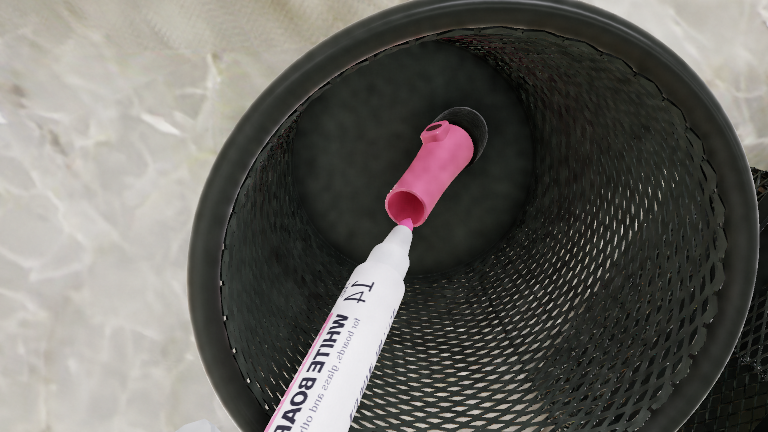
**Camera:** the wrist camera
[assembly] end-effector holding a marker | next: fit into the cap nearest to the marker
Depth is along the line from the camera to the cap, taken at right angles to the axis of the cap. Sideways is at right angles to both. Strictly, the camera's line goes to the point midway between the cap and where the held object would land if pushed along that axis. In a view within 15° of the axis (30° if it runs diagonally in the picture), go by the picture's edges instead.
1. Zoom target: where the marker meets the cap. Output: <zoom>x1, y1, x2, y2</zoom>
<zoom>320, 160, 450, 290</zoom>
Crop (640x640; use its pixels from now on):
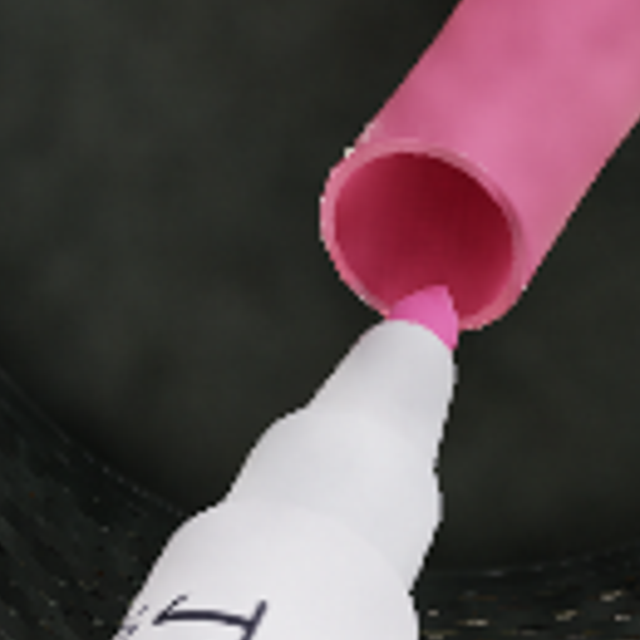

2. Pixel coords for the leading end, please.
(440, 292)

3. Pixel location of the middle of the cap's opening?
(422, 238)

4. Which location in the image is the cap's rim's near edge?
(467, 172)

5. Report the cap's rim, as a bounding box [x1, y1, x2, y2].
[333, 151, 514, 319]

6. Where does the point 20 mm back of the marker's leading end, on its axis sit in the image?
(317, 546)

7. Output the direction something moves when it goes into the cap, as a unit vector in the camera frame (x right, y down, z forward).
[0.38, -0.50, 0.78]

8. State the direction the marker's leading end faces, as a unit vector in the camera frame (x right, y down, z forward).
[0.29, -0.52, 0.81]

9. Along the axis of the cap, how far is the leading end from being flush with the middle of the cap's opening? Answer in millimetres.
2.9 mm

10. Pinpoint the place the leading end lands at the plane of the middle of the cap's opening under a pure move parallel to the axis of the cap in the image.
(461, 260)

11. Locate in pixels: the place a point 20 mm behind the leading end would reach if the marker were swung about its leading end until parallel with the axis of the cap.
(273, 537)

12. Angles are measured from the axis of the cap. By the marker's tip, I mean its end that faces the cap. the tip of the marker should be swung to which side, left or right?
right

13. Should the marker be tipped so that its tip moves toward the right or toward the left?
Its tip should move toward the right.

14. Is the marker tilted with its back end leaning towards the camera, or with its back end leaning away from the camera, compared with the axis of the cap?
towards

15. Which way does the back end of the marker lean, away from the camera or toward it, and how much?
Toward the camera, 3 degrees.
